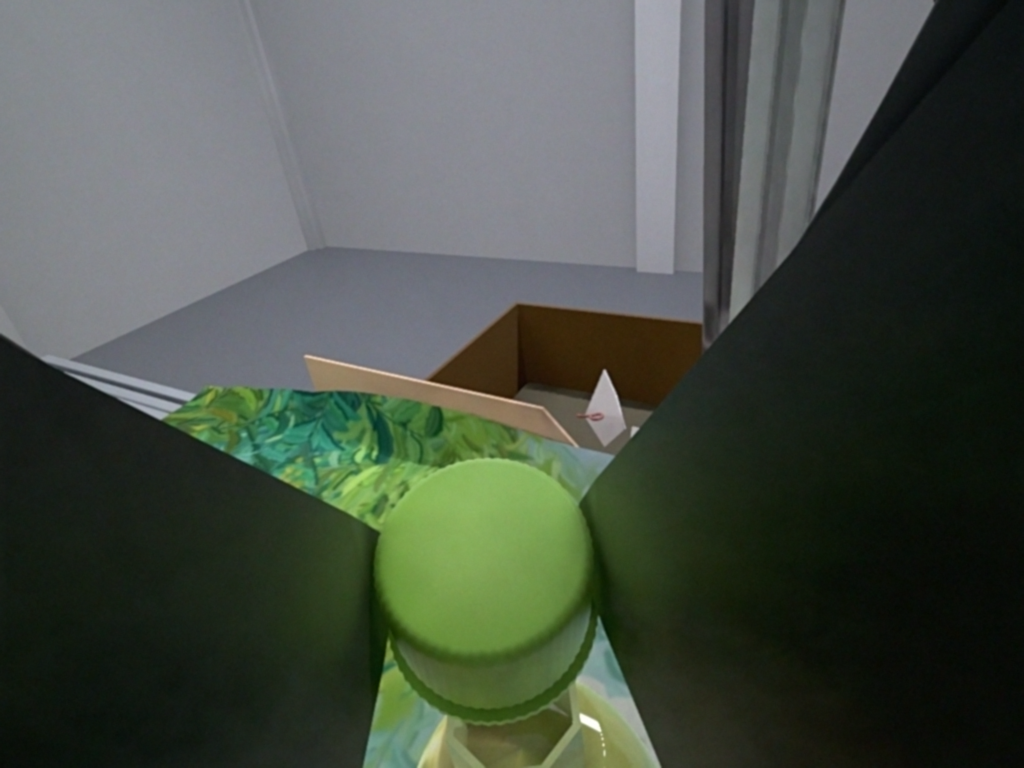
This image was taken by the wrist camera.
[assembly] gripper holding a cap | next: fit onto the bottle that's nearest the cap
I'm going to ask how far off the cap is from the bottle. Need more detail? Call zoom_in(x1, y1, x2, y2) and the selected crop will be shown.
zoom_in(310, 318, 760, 768)
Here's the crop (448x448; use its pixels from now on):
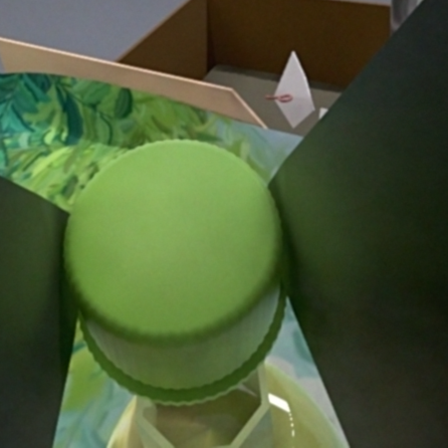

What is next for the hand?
Tilt the cap's back end 16° farther from the camera, pivoting on its leading end. Shift the cap 3 mm farther from the camera. Then slide it straight on.

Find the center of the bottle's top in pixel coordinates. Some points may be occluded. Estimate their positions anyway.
(201, 385)

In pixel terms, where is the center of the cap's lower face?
(182, 287)

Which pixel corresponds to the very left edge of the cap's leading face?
(77, 312)

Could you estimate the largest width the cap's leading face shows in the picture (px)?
214

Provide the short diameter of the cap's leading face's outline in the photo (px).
204

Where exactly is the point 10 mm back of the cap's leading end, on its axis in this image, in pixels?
(177, 258)

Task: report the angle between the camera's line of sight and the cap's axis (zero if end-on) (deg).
23

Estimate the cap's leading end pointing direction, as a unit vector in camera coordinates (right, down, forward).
[0.05, 0.69, 0.72]

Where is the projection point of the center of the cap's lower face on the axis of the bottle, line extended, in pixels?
(179, 273)

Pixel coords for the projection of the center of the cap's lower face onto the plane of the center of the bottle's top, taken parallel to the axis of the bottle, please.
(205, 399)

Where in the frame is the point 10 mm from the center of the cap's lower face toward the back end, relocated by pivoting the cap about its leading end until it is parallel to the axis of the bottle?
(173, 243)
